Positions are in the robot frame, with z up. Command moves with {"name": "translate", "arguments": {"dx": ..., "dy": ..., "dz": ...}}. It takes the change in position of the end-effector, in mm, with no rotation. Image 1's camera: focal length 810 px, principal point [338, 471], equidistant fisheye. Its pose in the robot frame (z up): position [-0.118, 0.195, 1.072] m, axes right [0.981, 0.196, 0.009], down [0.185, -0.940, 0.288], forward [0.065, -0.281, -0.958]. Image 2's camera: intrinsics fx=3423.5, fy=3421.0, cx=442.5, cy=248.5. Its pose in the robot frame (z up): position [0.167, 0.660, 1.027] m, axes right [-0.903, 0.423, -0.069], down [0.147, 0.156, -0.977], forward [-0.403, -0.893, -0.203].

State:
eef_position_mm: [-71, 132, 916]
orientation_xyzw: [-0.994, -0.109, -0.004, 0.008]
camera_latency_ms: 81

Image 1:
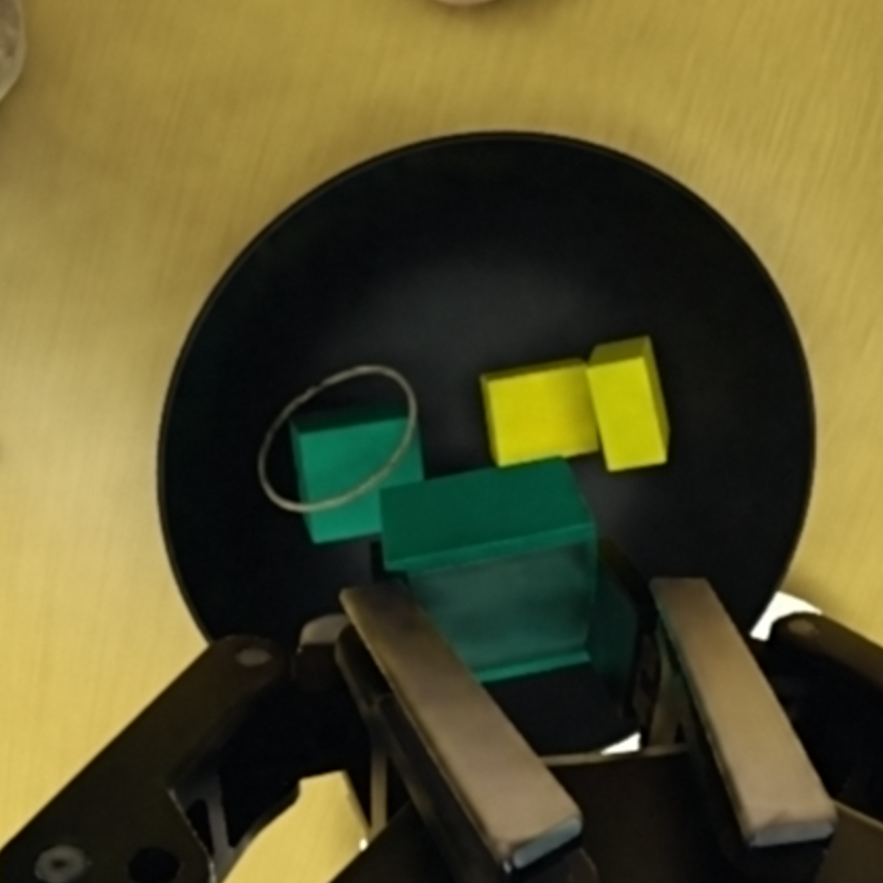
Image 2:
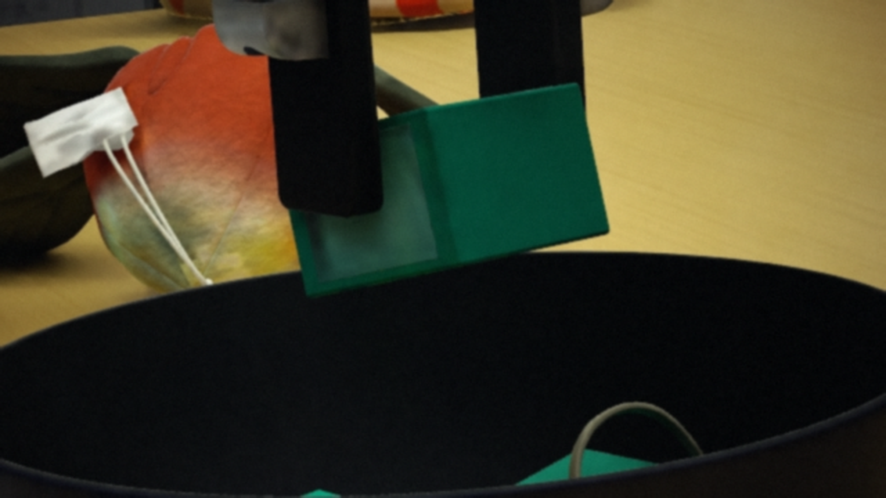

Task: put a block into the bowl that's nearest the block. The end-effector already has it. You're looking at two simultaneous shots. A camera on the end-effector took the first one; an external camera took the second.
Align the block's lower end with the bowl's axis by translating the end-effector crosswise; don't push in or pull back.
{"name": "translate", "arguments": {"dx": 9, "dy": 7, "dz": 0}}
